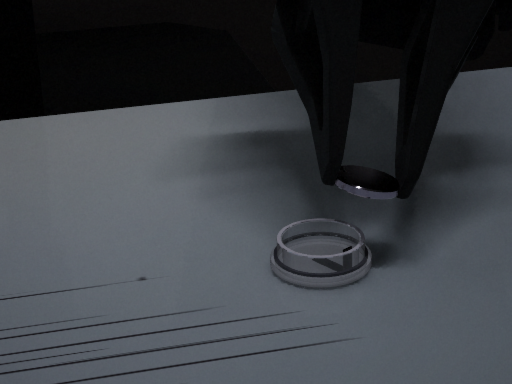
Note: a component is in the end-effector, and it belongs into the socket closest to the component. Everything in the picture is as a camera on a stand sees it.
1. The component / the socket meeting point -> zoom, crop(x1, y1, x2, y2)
crop(220, 110, 490, 380)
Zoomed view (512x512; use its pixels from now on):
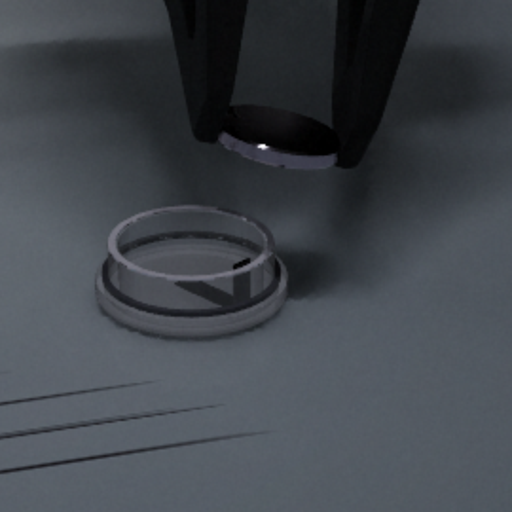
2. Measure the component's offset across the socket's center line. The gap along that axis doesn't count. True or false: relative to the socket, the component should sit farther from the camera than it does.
False
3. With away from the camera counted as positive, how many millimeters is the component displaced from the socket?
5 mm
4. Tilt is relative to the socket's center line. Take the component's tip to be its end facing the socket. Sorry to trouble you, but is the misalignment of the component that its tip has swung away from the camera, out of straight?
No
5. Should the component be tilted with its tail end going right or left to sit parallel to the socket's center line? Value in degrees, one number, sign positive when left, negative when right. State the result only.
+12
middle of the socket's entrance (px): (190, 241)
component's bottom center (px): (274, 147)
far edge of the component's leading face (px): (272, 126)
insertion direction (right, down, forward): [0.03, 0.91, 0.41]
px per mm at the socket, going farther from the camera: 2.9
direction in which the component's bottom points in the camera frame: [-0.18, 0.92, 0.34]
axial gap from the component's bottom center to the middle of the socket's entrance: 14 mm
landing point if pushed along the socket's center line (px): (273, 228)
